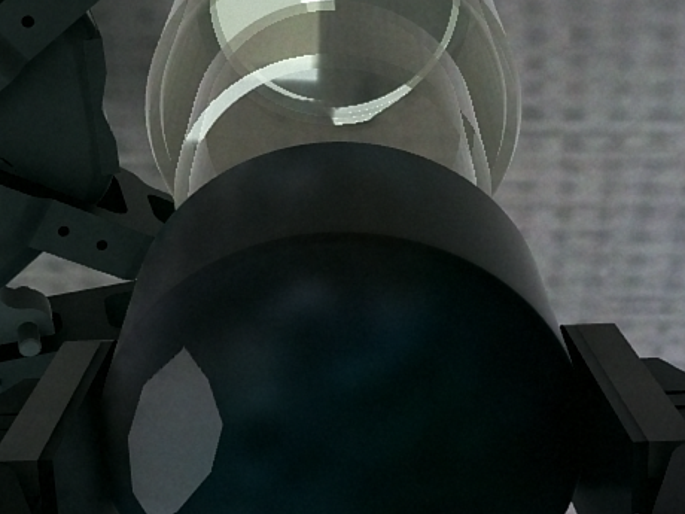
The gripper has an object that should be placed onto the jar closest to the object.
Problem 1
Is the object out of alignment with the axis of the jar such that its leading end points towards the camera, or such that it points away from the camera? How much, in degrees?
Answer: Away, 4°
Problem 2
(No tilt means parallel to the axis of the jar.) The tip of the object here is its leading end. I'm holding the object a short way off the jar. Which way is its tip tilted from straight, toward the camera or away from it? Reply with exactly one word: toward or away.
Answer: away
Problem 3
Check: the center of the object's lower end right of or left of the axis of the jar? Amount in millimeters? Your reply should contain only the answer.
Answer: Right, 1 mm
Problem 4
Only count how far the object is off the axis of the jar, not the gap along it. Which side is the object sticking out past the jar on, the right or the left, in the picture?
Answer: right
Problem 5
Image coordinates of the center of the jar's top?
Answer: (332, 201)
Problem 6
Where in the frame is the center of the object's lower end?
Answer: (338, 331)
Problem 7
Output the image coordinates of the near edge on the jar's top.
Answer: (331, 52)
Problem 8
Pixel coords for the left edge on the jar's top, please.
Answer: (172, 202)
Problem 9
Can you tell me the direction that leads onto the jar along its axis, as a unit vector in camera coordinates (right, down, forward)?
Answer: [0.02, -0.47, 0.88]
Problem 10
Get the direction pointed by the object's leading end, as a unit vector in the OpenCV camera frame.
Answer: [0.02, -0.41, 0.91]
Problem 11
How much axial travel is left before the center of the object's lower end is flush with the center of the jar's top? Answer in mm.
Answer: 38 mm
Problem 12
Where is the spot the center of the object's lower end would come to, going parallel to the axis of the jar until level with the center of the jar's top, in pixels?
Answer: (337, 203)
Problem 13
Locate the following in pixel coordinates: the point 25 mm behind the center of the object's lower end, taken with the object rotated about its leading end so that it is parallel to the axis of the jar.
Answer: (338, 450)
